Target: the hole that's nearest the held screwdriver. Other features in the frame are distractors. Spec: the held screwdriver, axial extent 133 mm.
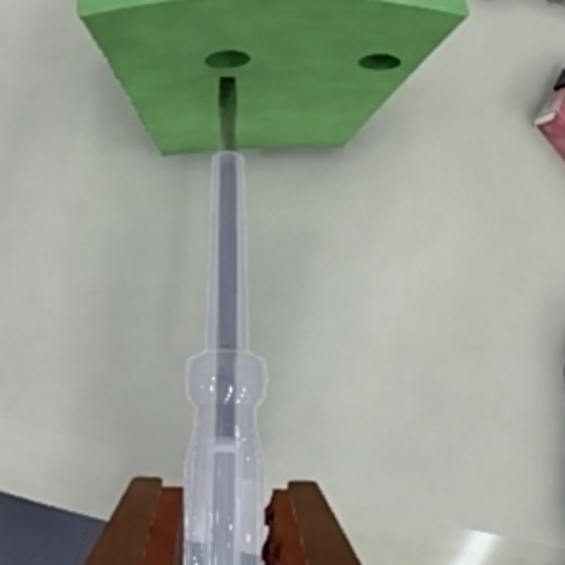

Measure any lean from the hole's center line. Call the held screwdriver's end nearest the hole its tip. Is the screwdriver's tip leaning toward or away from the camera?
It's leaning away from the camera.
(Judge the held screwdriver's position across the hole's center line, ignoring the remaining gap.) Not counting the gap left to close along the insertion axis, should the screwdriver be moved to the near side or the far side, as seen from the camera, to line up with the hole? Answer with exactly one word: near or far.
near
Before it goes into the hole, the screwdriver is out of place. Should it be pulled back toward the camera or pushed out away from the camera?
Pulled back
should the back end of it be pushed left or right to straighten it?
right
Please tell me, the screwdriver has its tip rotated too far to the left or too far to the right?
Too far to the right.
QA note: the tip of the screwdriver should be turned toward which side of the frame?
Left
